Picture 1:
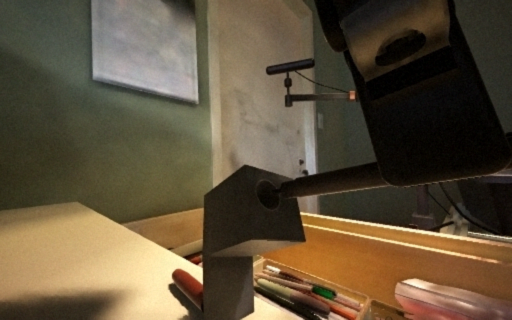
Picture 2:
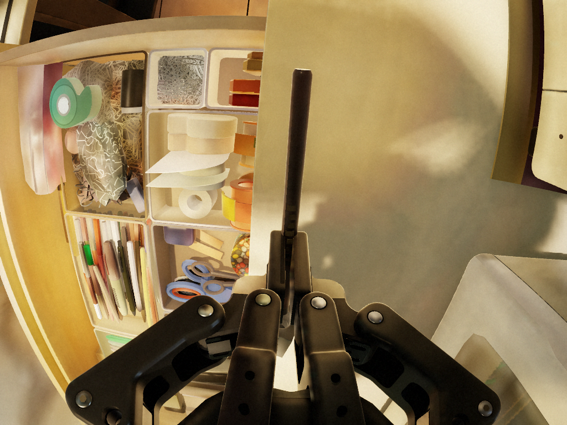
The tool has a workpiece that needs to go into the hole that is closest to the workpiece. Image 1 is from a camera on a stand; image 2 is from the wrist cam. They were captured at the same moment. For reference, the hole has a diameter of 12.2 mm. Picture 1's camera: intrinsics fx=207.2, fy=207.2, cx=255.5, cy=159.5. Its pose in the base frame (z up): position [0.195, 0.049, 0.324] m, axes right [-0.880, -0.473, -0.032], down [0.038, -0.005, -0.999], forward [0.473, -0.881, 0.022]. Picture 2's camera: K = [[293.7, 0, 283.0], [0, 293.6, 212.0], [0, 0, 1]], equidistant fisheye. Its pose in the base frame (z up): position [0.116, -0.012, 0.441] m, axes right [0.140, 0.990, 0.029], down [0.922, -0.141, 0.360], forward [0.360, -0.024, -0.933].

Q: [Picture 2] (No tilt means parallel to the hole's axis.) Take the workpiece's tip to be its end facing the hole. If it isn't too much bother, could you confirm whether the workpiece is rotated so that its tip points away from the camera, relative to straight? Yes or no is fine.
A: No
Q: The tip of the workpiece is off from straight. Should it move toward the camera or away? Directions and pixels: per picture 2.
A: away
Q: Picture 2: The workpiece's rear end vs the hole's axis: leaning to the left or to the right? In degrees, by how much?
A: 10° left
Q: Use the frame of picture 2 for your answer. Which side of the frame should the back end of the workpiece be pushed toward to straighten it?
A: Right
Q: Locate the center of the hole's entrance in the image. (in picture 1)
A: (268, 194)
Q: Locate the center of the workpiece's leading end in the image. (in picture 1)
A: (271, 192)
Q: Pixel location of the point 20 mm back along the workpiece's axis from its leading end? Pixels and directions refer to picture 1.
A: (319, 184)
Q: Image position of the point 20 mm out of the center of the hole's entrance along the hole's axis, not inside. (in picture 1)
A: (307, 173)
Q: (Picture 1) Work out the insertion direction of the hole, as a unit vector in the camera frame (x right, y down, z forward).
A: [-0.62, 0.46, 0.64]
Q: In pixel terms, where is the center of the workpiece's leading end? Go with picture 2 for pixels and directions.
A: (281, 317)
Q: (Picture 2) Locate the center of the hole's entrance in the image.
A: (281, 318)
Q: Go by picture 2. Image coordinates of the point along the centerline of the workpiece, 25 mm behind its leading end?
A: (284, 288)
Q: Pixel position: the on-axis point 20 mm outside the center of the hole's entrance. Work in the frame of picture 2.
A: (287, 303)
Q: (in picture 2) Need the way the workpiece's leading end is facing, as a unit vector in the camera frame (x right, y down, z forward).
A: [-0.06, 0.85, 0.53]
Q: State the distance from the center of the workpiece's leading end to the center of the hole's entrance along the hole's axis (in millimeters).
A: 2
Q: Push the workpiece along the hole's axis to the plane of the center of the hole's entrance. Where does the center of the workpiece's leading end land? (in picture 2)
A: (281, 318)
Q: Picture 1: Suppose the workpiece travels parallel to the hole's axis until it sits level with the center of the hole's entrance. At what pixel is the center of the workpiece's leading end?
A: (268, 193)
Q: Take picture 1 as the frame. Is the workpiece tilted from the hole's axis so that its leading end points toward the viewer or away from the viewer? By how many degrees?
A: 3° toward
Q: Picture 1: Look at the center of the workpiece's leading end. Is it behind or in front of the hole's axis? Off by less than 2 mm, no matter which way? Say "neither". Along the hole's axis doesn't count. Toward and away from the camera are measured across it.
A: neither
